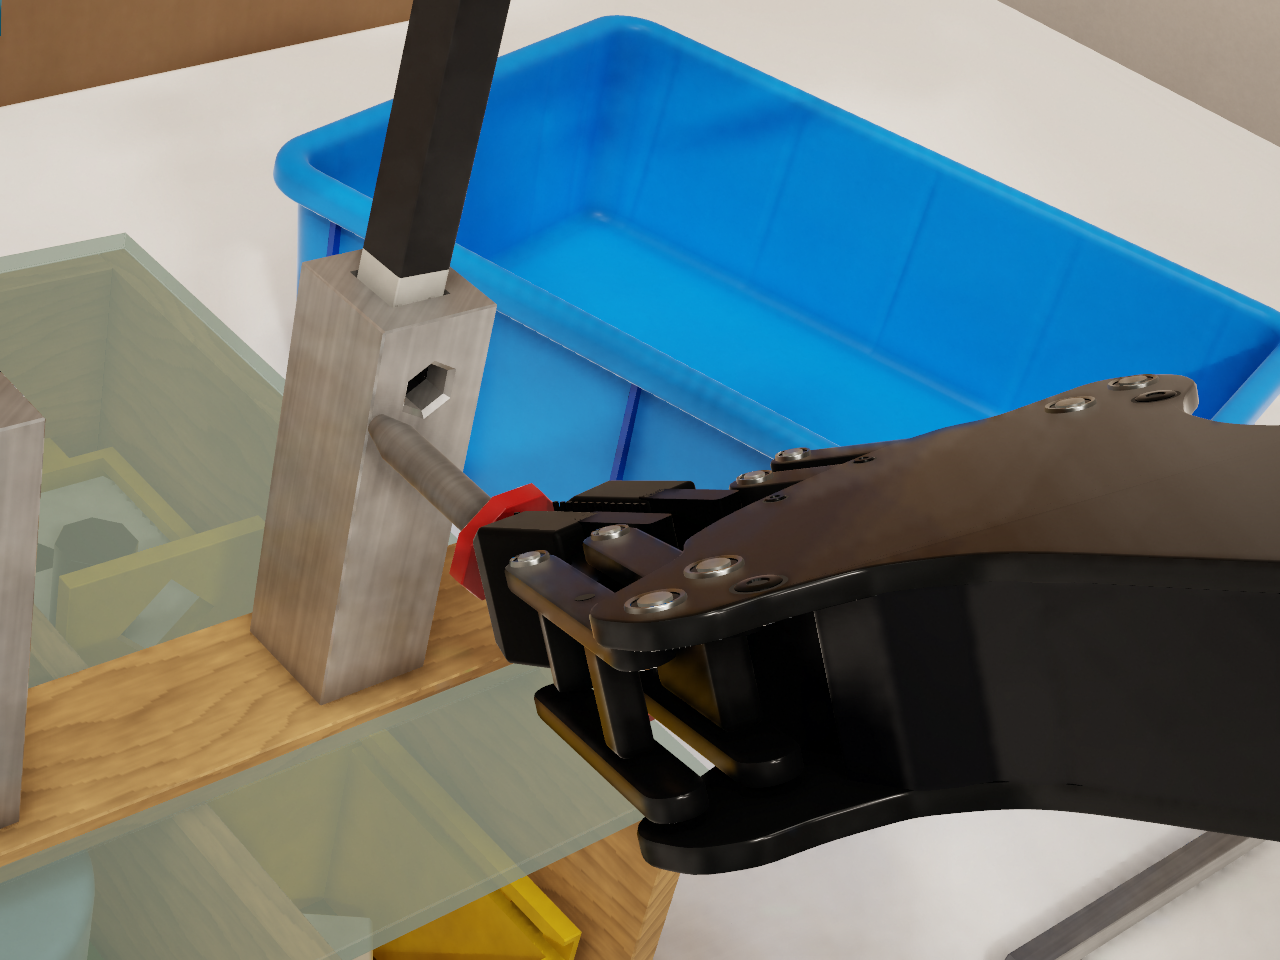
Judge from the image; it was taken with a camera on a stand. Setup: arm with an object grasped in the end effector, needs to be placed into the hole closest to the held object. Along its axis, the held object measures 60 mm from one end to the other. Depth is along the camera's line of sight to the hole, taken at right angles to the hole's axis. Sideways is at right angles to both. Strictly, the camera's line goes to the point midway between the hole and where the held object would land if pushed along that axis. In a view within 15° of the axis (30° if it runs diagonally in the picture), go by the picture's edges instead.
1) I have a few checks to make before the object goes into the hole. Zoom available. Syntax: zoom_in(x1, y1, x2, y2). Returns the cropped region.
zoom_in(230, 280, 530, 580)
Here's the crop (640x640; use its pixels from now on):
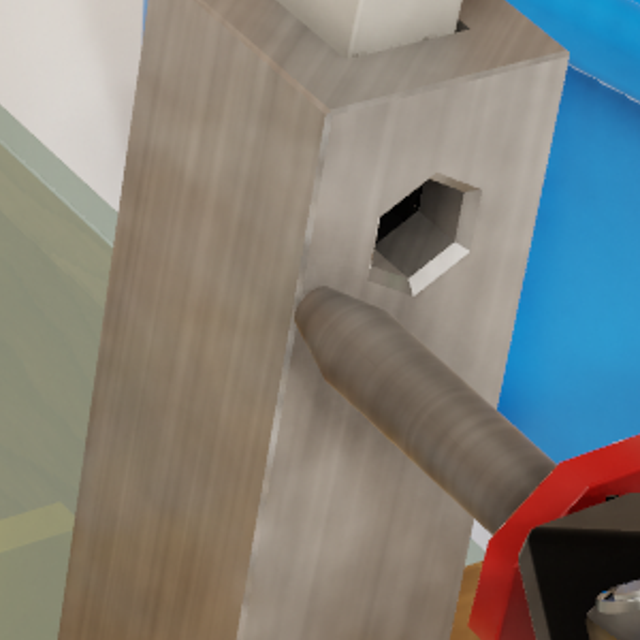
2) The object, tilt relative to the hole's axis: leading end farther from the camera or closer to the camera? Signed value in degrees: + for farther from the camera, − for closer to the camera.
-2.6
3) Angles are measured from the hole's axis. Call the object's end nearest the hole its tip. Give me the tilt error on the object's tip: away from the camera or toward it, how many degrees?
Toward the camera, 2.6°
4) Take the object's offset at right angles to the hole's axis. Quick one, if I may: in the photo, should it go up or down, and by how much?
Up, 8.3 mm
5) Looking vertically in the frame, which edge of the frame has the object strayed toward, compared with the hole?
The bottom edge
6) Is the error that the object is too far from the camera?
No
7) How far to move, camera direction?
5.5 mm away from the camera.
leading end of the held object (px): (312, 305)
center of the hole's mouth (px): (424, 234)
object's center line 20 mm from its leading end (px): (503, 480)
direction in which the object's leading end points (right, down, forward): [-0.66, -0.56, 0.49]
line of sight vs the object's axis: 54.0°
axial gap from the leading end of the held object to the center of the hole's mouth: 1.4 mm
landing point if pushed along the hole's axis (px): (299, 294)
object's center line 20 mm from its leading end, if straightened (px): (499, 473)
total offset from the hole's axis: 10.0 mm
